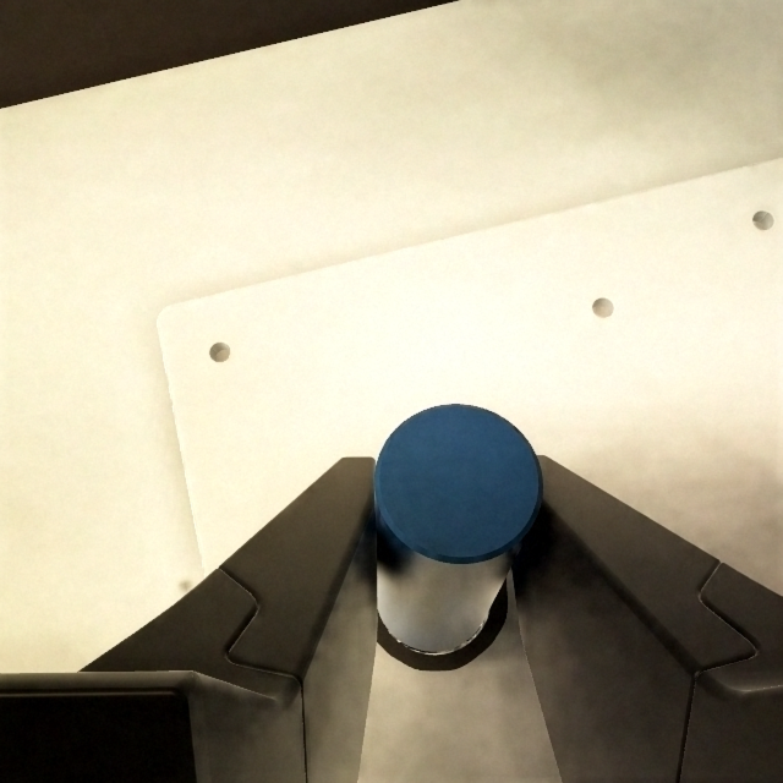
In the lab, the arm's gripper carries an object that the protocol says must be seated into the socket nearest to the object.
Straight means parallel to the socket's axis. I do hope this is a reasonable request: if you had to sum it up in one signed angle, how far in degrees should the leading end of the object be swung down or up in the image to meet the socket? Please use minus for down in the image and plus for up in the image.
+11°

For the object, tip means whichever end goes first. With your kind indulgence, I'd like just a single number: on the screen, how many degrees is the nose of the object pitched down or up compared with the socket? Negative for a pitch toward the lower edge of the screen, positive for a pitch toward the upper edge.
-11°

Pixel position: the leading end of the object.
(432, 594)

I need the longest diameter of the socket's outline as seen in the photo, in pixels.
118

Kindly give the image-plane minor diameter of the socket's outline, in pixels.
114

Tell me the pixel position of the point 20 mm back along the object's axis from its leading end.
(440, 558)

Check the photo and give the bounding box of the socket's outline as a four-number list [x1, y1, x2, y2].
[376, 537, 491, 654]

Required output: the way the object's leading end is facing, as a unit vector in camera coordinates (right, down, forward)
[-0.01, 0.42, 0.91]

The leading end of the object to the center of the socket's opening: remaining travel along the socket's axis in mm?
Unclear when looking along the axis: about 0 to 11 mm. A side view would help.

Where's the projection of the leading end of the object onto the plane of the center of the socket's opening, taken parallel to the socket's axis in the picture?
(432, 595)
